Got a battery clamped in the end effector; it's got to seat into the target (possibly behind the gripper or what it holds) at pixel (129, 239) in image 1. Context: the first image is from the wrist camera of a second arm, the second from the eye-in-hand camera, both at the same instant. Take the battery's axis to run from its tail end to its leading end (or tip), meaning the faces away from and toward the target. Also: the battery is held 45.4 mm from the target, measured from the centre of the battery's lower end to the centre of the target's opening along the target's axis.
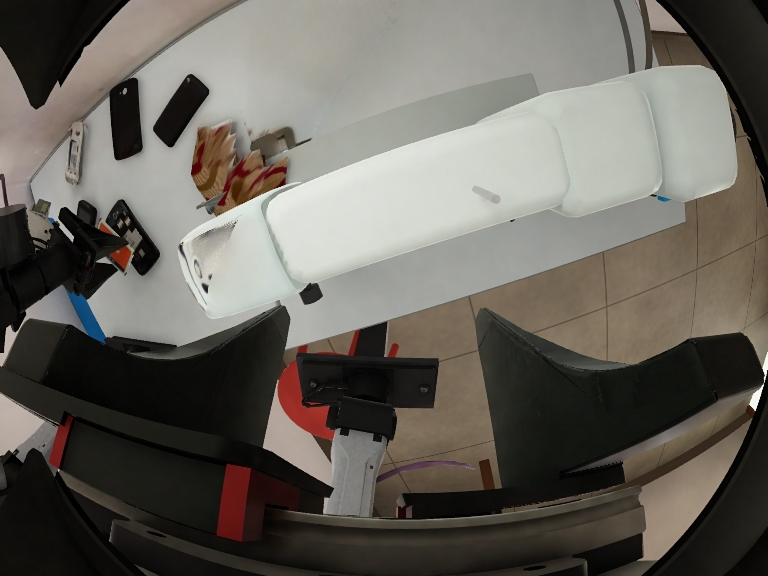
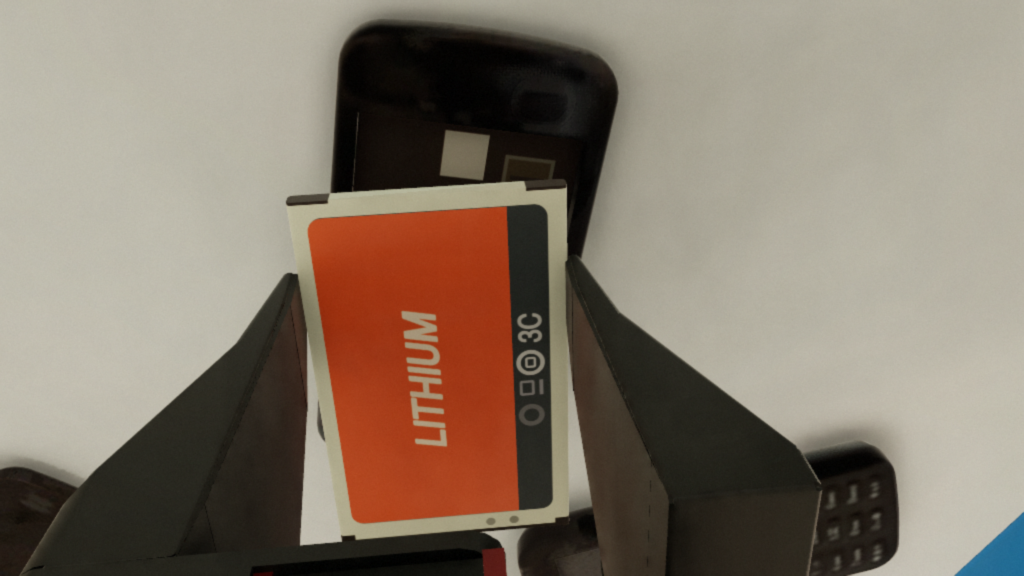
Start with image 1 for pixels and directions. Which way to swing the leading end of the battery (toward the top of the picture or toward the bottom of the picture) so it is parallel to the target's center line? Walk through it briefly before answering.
Leading end at (113, 246)
10 mm back along its center line: (109, 249)
If it were straight, that would be at (109, 248)
The difference has a component of 0.4 px toward the bottom of the picture
At about 0.62 px/mm, that's 0.4 / 0.62 = 0.6 mm
Its tail end leans asin(0.6 / 10) = 3° that way, so its leading end points toward the top of the picture
=> down
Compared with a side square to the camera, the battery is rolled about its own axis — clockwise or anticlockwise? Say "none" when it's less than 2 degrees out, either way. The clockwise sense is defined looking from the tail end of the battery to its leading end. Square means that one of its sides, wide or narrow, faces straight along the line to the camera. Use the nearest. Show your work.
Across its leading end, its midline runs from (97, 230) to (130, 263)
Square to the camera, that would run from (102, 222) to (124, 270)
So it's rolled about 31° anticlockwise
=> anticlockwise
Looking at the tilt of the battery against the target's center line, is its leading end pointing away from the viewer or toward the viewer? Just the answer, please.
away
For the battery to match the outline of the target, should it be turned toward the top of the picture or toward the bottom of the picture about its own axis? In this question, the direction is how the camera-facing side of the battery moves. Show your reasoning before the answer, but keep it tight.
Across its leading end, its midline runs from (97, 230) to (130, 263)
Matched to the target, that would run from (98, 227) to (128, 266)
So it's rolled about 11° toward the top of the picture
=> down
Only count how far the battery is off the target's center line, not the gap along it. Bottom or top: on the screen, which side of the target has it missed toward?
bottom
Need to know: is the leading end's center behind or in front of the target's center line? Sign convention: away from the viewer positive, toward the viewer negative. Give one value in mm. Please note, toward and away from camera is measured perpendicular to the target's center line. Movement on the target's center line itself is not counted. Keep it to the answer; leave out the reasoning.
-4.3
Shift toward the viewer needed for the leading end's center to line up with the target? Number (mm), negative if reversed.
-4.3
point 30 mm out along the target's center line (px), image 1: (117, 244)
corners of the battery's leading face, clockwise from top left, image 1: (101, 217), (135, 250), (125, 275), (93, 243)
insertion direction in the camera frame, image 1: [0.05, -0.38, 0.92]
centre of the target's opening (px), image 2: (453, 280)
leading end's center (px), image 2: (443, 372)
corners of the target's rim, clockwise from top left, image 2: (356, 110), (589, 140), (529, 415), (335, 401)
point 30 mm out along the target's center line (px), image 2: (455, 344)
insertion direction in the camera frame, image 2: [-0.08, -0.52, 0.85]
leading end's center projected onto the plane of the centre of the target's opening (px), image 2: (441, 270)
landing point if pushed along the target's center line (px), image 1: (130, 239)
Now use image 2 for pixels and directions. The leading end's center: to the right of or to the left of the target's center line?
left
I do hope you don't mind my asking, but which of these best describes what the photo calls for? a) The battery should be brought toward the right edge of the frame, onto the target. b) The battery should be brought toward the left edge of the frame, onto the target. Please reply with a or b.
a
